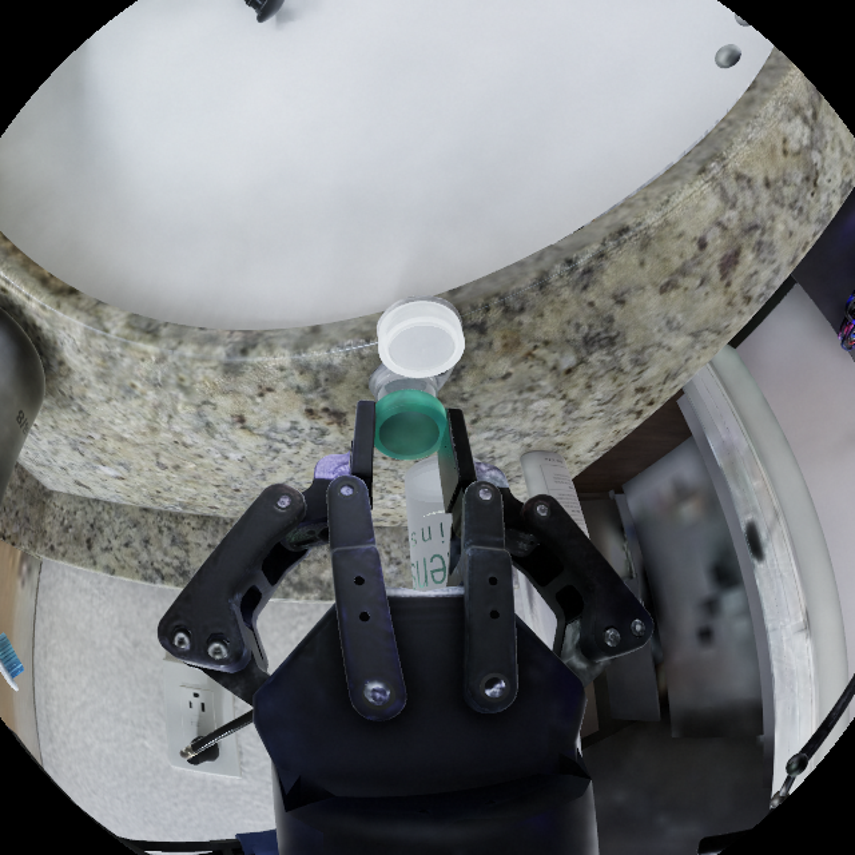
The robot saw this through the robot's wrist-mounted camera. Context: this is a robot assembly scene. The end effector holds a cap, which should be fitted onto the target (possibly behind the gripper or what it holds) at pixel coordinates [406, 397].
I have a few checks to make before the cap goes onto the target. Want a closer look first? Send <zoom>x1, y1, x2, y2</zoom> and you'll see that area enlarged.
<zoom>350, 350, 490, 490</zoom>
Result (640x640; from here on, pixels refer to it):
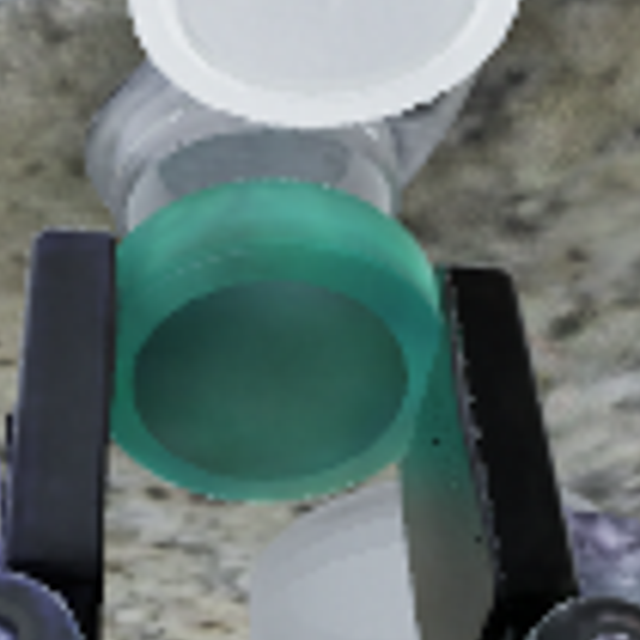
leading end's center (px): (266, 315)
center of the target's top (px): (258, 216)
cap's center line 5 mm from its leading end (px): (268, 354)
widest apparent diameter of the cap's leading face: 345 px
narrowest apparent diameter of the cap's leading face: 260 px
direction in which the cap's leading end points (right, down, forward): [-0.08, -0.68, 0.73]
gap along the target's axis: 11 mm
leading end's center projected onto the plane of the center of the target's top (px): (258, 216)
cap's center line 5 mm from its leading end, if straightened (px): (270, 363)
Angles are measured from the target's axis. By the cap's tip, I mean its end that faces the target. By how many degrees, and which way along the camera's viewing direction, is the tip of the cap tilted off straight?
15° away from the camera
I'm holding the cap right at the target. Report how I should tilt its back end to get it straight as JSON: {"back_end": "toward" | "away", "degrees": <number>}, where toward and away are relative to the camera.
{"back_end": "away", "degrees": 15}
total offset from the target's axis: 0 mm
